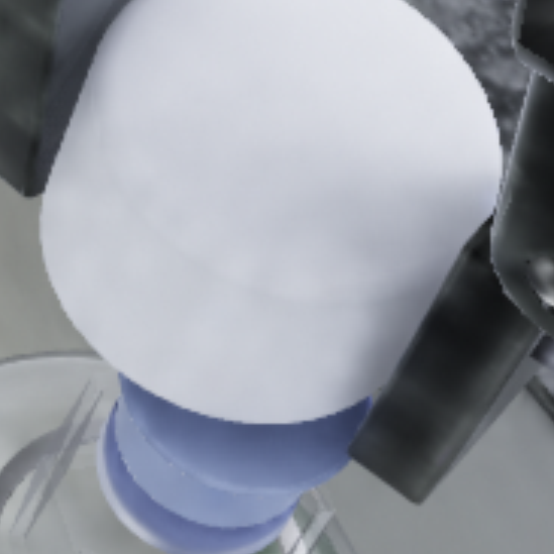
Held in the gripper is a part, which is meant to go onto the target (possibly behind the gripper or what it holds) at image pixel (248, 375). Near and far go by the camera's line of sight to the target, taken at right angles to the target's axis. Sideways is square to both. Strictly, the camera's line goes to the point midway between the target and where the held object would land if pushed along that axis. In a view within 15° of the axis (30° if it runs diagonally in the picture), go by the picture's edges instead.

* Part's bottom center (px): (235, 253)
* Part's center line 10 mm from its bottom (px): (272, 176)
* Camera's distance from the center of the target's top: 17.5 cm
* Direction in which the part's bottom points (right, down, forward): [-0.20, 0.44, 0.88]
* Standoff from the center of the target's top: 2 mm
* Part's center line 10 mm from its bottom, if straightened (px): (272, 177)
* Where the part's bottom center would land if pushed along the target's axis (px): (229, 265)

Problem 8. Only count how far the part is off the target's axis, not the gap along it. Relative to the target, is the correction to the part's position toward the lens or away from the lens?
Toward the lens

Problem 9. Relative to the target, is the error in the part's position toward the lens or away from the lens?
Away from the lens

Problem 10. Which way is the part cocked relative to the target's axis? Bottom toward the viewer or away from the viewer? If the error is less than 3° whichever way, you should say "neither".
neither

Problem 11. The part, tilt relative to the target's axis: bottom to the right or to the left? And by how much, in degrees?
0°

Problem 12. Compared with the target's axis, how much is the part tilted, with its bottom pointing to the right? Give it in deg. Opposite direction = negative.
0
